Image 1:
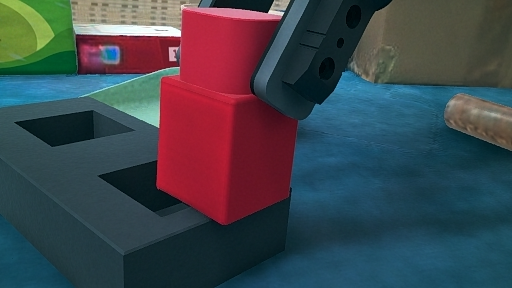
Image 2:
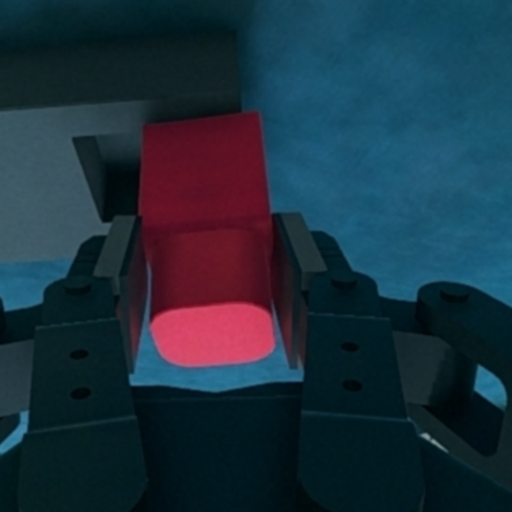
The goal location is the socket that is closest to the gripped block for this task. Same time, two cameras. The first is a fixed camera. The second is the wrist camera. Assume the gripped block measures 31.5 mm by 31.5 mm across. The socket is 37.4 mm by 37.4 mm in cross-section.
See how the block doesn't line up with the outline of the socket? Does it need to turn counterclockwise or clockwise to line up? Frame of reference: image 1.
clockwise
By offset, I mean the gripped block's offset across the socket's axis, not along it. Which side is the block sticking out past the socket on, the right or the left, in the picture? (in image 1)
right
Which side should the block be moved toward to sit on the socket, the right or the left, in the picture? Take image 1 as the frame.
left
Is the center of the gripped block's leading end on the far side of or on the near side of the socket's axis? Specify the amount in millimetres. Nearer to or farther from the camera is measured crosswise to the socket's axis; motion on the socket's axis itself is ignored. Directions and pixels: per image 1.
9 mm to the near side
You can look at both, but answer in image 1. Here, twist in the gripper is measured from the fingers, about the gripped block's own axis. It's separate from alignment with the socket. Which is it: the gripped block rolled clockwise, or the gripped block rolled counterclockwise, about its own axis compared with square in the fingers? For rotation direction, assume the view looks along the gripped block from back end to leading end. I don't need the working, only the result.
Counterclockwise
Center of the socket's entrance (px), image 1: [174, 180]
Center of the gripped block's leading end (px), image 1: [223, 192]
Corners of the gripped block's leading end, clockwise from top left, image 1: [155, 188], [223, 166], [290, 196], [224, 226]
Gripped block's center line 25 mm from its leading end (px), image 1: [229, 120]
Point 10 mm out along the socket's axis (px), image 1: [174, 153]
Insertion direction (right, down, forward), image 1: [-0.08, 0.94, 0.34]
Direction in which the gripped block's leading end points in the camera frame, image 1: [-0.09, 0.94, 0.33]
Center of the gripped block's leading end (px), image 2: [208, 158]
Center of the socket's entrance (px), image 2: [150, 178]
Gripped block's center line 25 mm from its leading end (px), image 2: [210, 227]
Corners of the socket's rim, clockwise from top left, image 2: [70, 137], [207, 126], [218, 215], [101, 223]
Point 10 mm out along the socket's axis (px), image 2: [148, 204]
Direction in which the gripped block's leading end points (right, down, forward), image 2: [-0.03, -0.80, 0.60]
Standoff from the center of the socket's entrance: 0 mm
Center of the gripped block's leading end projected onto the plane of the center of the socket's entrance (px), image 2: [208, 157]
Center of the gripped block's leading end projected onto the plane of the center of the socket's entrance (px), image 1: [223, 193]
